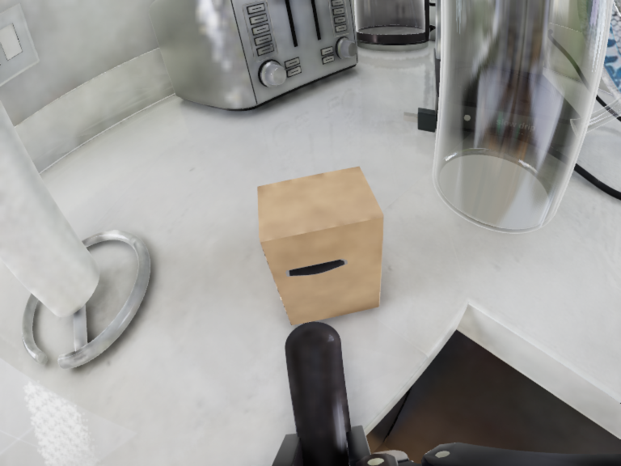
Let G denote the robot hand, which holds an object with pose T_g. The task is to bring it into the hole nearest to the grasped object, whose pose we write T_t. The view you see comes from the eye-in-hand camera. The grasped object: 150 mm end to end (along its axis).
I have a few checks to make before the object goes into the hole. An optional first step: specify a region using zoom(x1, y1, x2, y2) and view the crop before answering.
zoom(140, 186, 420, 466)
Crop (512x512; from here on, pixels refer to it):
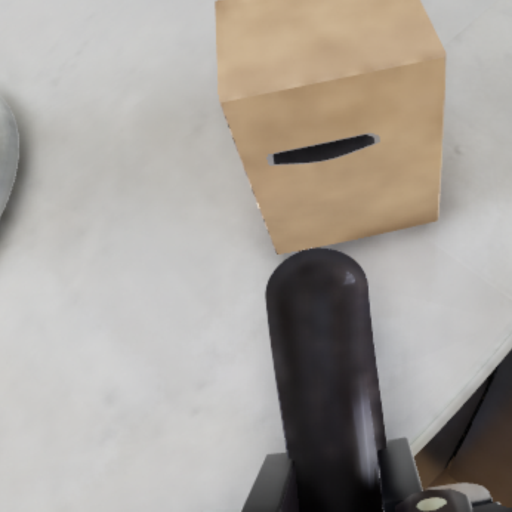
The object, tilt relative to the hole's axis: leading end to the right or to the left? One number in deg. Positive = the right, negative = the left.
1.3
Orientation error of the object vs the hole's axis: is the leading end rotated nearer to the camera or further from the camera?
Nearer
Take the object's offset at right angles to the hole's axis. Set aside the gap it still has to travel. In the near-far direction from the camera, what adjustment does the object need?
Move it nearer the camera.
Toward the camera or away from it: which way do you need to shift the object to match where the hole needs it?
Toward
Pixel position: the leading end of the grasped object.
(310, 250)
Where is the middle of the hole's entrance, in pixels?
(324, 152)
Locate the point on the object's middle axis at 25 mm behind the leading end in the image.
(325, 344)
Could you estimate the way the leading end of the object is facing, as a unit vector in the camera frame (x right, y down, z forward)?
[-0.13, -0.75, 0.65]
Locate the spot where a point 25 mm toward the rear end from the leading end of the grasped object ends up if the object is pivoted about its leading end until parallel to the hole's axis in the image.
(326, 341)
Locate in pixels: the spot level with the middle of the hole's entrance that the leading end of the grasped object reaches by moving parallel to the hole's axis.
(300, 191)
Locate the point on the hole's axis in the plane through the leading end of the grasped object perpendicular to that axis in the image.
(337, 212)
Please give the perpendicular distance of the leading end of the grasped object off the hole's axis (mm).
17 mm
